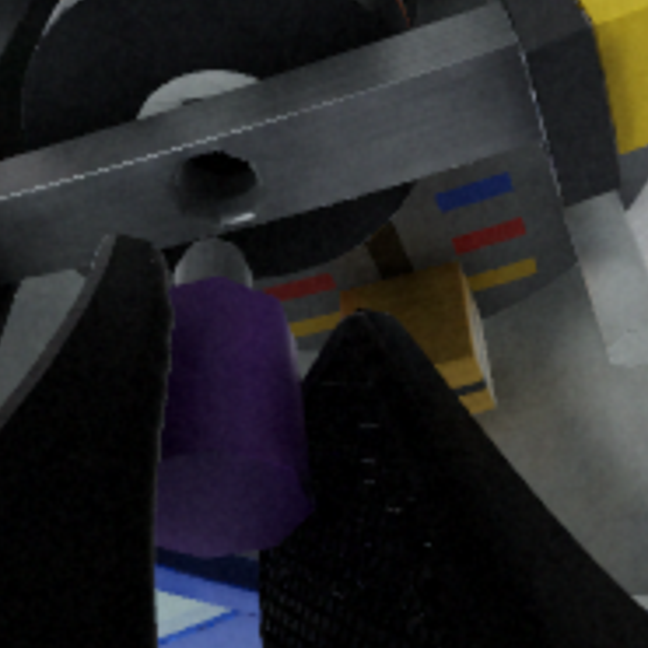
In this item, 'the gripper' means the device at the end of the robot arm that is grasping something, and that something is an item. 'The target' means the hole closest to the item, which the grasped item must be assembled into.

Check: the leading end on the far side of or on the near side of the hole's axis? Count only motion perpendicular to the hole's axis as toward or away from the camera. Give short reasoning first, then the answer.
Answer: Leading end at (213, 256), hole at (217, 189)
Gap along the axis ≈ 3.8 mm
Pushed straight in, it lands at (216, 233)
Its miss has a component of 43.6 px to the far side
Scale that way ≈ 6.04 px/mm
Offset = 43.6 / 6.04 = 7.2 mm
Final answer: far side
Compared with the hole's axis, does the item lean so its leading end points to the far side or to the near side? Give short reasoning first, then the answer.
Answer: If it were straight, the item would be seen about 47° from end-on
It's seen about 38° from end-on
Its tail end leans 47 - 38 = 9° to the near side, so its leading end points to the far side
Final answer: far side
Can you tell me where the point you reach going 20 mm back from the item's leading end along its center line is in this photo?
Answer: (212, 378)
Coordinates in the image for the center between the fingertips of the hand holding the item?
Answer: (215, 363)
